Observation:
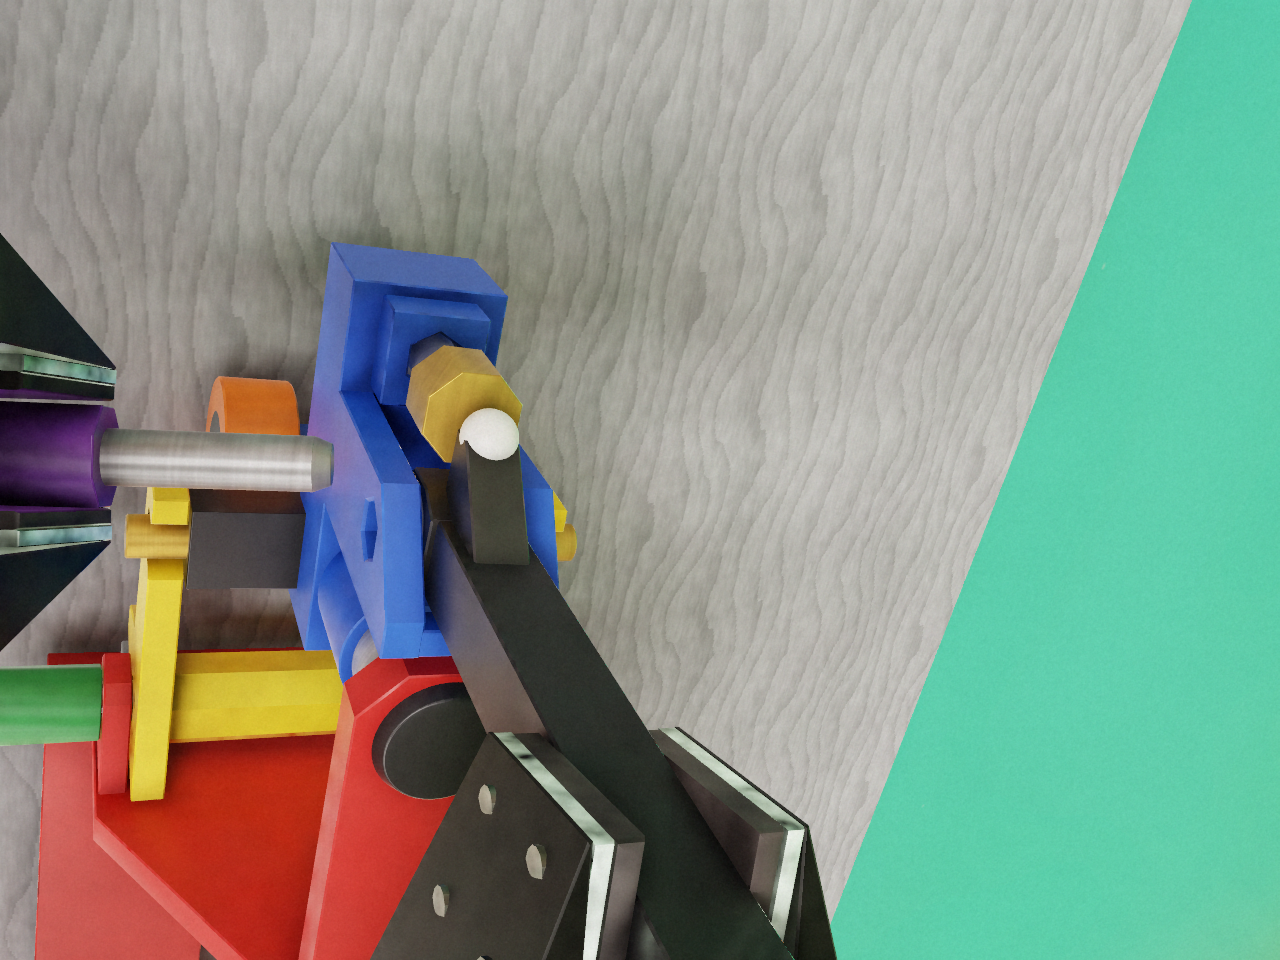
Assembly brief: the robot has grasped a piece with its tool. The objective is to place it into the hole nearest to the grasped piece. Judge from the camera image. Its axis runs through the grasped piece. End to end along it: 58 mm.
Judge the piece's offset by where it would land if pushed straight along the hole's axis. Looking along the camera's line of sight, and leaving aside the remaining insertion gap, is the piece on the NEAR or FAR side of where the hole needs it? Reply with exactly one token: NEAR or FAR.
NEAR

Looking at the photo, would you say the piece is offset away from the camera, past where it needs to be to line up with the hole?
No

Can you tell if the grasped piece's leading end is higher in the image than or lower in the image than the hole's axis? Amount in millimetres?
higher, 9 mm

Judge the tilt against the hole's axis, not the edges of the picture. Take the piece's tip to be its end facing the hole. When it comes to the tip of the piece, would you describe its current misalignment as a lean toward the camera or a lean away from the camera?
Toward

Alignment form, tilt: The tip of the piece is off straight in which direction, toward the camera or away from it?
The tip is off straight by 16° toward the camera.

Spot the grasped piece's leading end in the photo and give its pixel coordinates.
[332, 464]

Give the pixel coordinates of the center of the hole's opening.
[369, 529]

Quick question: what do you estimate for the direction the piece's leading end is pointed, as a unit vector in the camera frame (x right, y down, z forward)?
[0.99, 0.03, 0.17]

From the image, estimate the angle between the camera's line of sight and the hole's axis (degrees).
77°

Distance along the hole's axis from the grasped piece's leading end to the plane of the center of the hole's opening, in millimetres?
6 mm

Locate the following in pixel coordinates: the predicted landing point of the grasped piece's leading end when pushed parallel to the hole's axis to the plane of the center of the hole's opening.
[374, 466]

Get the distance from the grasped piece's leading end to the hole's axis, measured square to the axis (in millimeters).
9 mm
